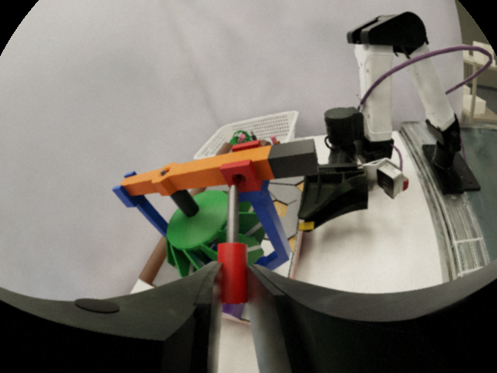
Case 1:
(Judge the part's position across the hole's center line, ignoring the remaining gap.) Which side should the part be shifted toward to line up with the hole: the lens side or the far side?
the lens side
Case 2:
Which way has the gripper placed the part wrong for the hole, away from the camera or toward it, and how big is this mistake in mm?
Away from the camera, 3 mm.
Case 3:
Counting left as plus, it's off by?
2 mm
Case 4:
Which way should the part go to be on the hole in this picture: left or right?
right
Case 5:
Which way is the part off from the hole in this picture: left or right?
left
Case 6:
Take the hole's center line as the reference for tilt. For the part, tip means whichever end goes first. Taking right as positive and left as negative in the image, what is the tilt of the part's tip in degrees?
-20°
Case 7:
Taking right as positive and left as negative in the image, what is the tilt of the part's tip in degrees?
-20°
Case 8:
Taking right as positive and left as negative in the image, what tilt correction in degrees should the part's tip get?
20°
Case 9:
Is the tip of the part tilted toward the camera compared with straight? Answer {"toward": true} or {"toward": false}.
{"toward": true}
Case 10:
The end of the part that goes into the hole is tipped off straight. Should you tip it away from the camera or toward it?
away
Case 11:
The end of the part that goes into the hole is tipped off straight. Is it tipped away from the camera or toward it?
toward
